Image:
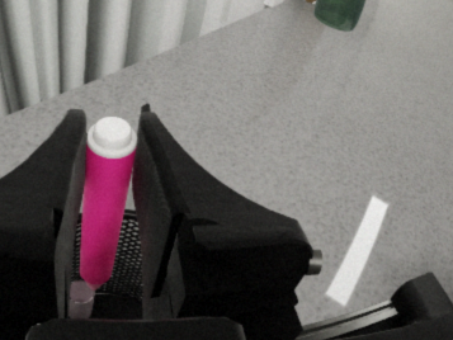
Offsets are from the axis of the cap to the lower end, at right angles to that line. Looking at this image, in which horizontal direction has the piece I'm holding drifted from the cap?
To the right.

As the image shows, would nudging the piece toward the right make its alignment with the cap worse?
Yes

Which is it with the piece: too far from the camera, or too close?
Too close to the camera, 4.1 mm.
